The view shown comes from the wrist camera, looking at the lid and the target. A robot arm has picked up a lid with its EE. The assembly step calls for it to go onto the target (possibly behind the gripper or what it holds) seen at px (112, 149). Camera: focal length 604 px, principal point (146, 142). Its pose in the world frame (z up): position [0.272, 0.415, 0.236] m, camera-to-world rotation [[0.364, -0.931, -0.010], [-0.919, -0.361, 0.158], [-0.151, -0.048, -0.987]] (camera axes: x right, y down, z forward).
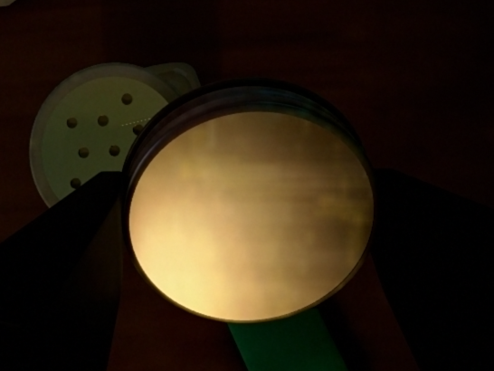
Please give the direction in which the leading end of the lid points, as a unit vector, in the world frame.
[0.39, 0.26, -0.88]
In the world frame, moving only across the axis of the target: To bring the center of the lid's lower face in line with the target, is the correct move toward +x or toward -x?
-x
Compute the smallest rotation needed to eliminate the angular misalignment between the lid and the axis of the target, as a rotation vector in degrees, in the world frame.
[-16, 23, 0]
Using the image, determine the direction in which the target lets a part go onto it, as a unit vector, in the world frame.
[0.00, 0.00, -1.00]
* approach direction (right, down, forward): [0.15, 0.05, 0.99]
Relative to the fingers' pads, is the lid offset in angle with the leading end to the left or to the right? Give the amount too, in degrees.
right, 1°
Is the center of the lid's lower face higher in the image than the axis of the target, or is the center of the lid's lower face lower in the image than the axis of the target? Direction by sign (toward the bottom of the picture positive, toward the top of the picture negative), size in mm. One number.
8.8
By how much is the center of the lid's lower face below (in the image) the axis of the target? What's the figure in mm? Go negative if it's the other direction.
8.8
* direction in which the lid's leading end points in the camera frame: [0.03, -0.41, 0.91]
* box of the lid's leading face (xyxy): [120, 75, 368, 293]
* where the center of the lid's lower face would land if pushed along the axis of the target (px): (242, 190)
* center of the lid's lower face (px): (242, 193)
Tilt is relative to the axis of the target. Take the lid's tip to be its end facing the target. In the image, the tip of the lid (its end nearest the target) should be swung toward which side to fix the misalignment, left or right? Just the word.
right
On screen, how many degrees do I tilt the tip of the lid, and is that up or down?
27°, down
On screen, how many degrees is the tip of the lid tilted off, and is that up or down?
27°, up
